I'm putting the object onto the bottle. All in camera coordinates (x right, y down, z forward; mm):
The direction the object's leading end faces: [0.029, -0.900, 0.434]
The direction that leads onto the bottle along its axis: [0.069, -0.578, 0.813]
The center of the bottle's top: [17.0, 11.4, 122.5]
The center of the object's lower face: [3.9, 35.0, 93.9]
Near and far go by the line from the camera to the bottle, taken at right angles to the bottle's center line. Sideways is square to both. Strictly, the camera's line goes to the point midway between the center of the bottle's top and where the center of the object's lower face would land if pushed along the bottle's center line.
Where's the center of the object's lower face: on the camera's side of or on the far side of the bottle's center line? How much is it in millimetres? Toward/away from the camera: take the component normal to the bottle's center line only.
far side, 2.0 mm
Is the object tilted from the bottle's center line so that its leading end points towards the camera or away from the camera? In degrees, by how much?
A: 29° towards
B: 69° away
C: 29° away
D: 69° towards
A
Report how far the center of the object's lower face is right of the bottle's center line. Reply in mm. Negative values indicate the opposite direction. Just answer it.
-10.6
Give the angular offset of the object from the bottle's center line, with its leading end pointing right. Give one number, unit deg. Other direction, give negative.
0
